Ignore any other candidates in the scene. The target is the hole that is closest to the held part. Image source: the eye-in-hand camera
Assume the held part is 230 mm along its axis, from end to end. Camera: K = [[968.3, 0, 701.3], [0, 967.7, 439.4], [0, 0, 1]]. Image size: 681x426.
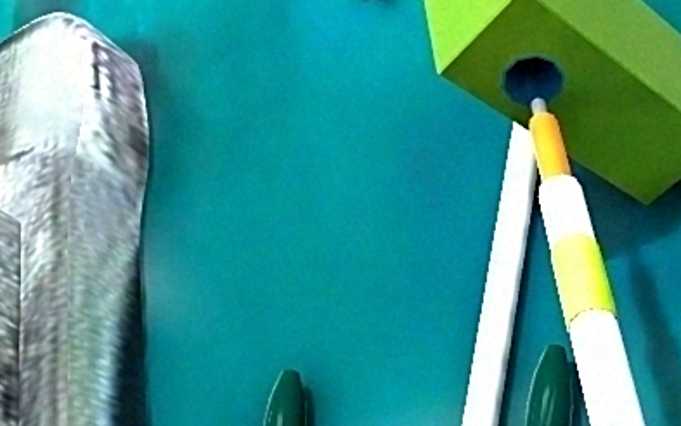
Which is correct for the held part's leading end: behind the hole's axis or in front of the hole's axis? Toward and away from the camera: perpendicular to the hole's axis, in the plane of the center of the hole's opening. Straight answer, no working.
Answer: Behind

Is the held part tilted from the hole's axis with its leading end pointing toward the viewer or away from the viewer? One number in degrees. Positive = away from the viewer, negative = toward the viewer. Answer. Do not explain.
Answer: 6

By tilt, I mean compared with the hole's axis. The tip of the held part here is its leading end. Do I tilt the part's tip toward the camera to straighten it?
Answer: Yes.

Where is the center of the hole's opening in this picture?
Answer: [533, 81]

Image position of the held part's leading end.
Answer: [537, 102]

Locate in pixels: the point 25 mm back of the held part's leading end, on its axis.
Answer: [559, 190]

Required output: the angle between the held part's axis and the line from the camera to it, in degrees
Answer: 36 deg

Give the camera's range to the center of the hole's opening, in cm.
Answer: 19.6 cm

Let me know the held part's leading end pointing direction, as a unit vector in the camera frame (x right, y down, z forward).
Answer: [-0.24, -0.81, 0.54]

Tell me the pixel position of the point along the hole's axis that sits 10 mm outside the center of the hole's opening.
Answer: [542, 119]

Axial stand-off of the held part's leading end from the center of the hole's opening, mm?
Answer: 1 mm

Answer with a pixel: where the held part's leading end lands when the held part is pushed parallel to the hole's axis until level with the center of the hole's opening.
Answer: [536, 97]

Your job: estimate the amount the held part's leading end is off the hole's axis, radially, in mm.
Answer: 4 mm
